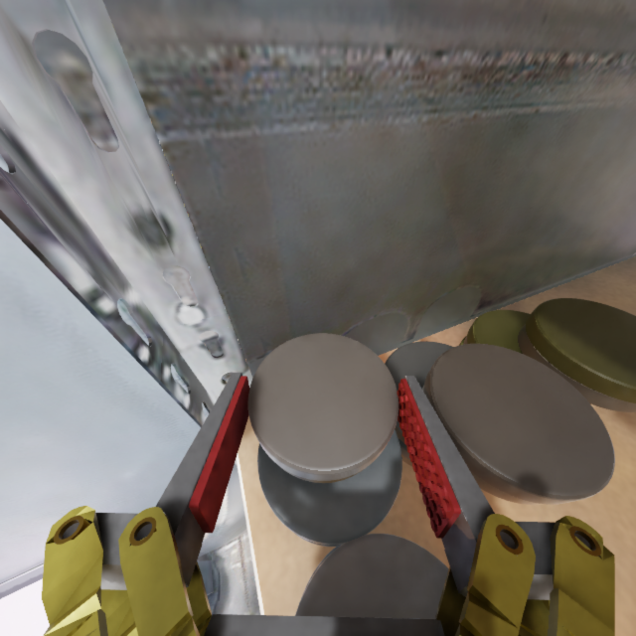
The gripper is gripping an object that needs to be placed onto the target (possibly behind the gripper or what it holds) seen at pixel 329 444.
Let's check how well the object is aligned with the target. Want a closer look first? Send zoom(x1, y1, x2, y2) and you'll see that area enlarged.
zoom(170, 250, 540, 620)
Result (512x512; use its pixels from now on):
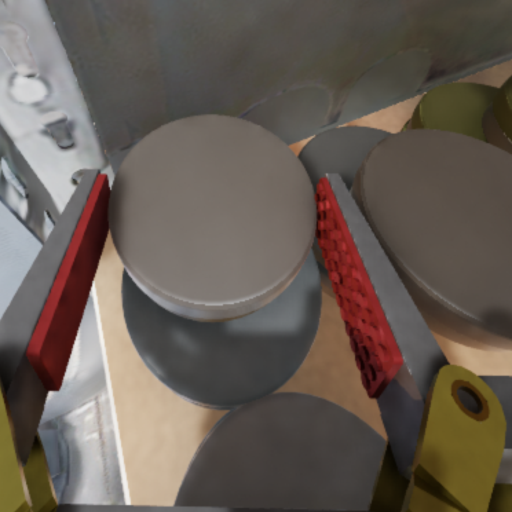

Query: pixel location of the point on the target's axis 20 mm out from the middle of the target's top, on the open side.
(221, 250)

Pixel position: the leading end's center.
(211, 218)

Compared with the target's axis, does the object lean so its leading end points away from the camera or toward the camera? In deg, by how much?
0°

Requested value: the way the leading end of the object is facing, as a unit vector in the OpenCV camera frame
[0.00, 0.71, 0.70]

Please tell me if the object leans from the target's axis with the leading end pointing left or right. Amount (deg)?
Left, 1°

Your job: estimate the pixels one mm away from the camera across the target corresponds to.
2.7

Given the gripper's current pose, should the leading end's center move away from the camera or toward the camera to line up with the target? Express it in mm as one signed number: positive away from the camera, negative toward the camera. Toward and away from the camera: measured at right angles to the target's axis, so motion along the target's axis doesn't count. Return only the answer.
-19.7

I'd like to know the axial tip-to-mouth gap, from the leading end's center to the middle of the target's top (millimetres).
2.2 mm

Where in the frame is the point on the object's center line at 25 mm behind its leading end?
(212, 189)

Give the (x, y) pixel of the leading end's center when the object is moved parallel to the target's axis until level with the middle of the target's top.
(211, 220)

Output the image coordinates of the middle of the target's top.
(220, 269)
